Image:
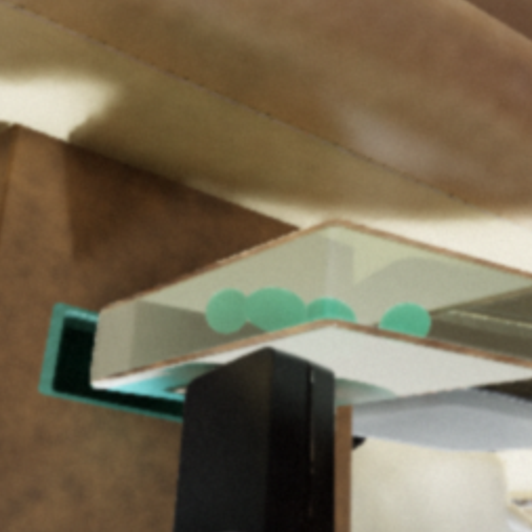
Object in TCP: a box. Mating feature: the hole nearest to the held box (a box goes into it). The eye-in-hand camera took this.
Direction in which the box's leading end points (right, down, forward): [-0.54, 0.28, 0.79]
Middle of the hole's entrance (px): x=158, y=372
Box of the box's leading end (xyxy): [86, 306, 286, 415]

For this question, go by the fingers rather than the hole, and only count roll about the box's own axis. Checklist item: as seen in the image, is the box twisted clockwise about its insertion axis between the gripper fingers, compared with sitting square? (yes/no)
No

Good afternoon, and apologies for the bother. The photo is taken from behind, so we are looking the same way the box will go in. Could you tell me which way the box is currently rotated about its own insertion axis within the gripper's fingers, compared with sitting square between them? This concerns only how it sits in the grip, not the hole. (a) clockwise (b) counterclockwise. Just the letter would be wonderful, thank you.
b

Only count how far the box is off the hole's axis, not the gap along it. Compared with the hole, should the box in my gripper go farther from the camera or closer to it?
It should go closer to the camera.
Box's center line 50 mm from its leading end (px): x=361, y=320

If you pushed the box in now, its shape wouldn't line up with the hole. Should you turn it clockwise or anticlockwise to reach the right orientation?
Turn it clockwise.

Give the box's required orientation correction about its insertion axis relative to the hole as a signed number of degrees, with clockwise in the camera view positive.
2°
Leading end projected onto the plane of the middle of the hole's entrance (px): x=177, y=367
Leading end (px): x=193, y=363
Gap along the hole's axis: 5 mm
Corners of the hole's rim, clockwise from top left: x=62, y=308, x=249, y=356, x=245, y=430, x=51, y=391

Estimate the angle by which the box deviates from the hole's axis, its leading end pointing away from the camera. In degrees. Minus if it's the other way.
6
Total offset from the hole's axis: 5 mm
